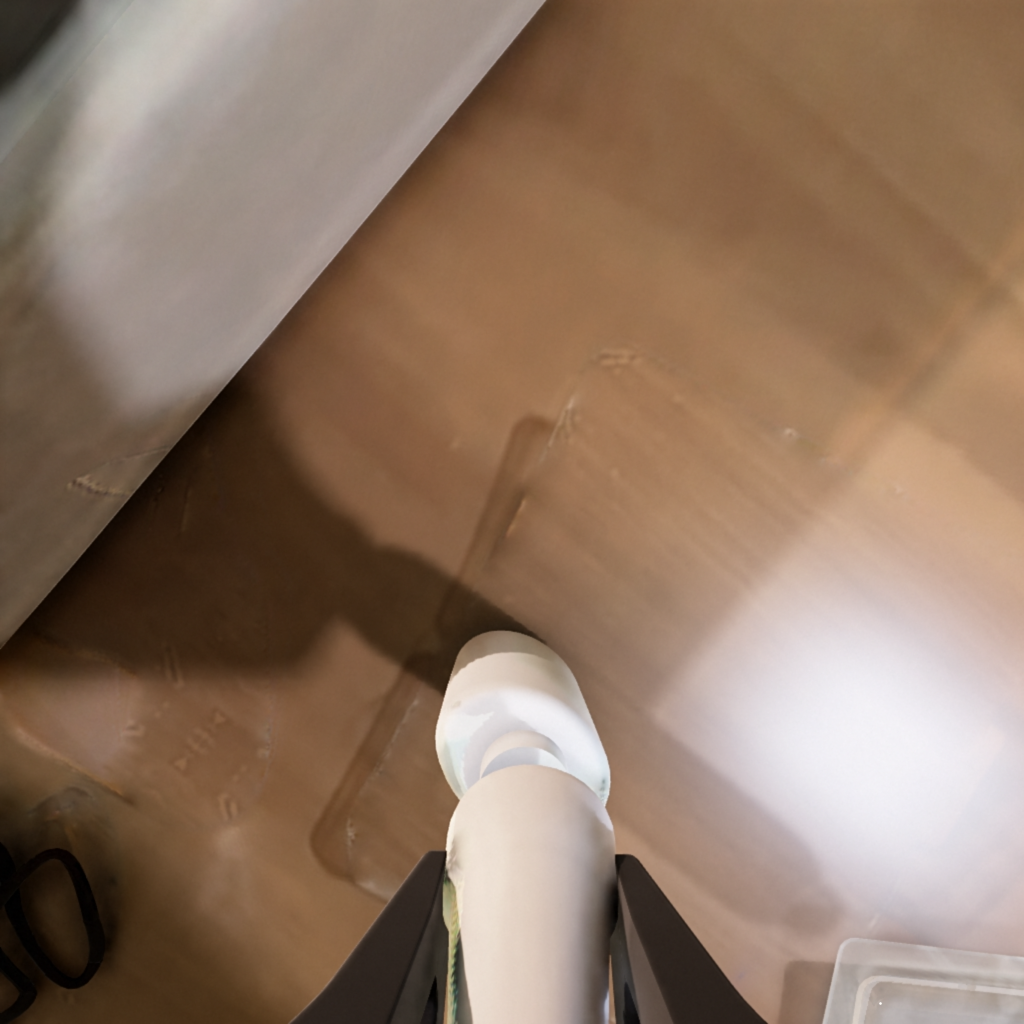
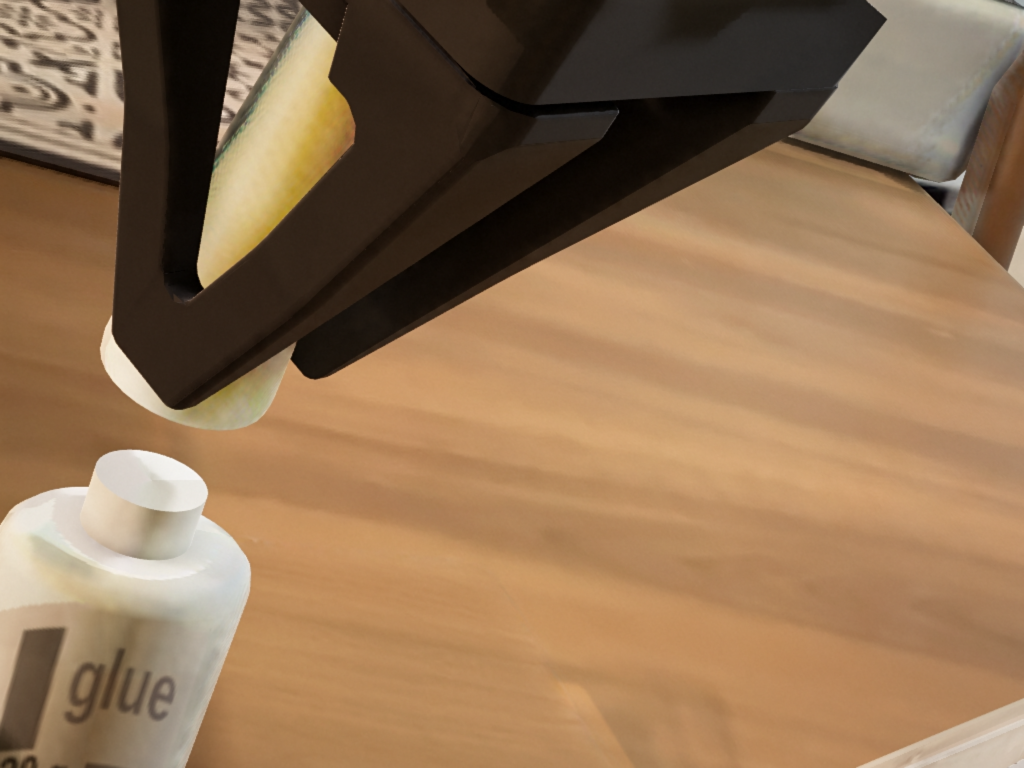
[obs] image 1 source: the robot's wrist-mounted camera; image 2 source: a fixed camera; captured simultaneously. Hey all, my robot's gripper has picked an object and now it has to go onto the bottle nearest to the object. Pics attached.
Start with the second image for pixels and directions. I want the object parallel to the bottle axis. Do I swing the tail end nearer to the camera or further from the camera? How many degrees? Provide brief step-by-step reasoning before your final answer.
If it were straight, the object would be seen about 65° from end-on
It's seen about 56° from end-on
Its tail end leans 65 - 56 = 9° nearer to the camera, so its leading end points further from the camera
=> 9° further
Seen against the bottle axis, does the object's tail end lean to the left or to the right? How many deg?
5° right
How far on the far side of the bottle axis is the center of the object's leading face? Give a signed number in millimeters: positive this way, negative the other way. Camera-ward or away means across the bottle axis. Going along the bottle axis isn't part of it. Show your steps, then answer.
The second image: leading end at (185, 374), bottle at (152, 480)
The first image: leading end at (531, 835), bottle at (525, 791)
Let g be the gap along the axis, d the offset away from the second image's camera, and s the offset to the right in the second image
s ≈ -0.2 mm
In the second image it looks 14.8 mm out along the axis: 0.88 g + 0.48 d = 14.8
In the first image it looks 0.5 mm across the axis (right is positive): 0.82 d + 0.58 s = 0.5
Solving: g = 16.4 mm, d = 0.8 mm
=> 0.8
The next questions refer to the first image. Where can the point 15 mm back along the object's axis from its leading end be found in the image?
(529, 911)
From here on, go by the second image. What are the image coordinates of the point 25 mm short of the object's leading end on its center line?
(253, 225)
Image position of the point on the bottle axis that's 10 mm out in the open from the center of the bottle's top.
(172, 417)
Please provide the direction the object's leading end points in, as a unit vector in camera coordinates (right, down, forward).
[-0.43, 0.75, 0.50]
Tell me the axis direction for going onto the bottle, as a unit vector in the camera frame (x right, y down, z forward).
[-0.34, 0.86, 0.38]
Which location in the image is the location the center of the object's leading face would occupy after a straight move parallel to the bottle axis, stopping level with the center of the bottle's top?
(151, 477)
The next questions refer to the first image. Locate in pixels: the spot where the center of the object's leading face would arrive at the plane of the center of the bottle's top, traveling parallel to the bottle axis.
(527, 787)
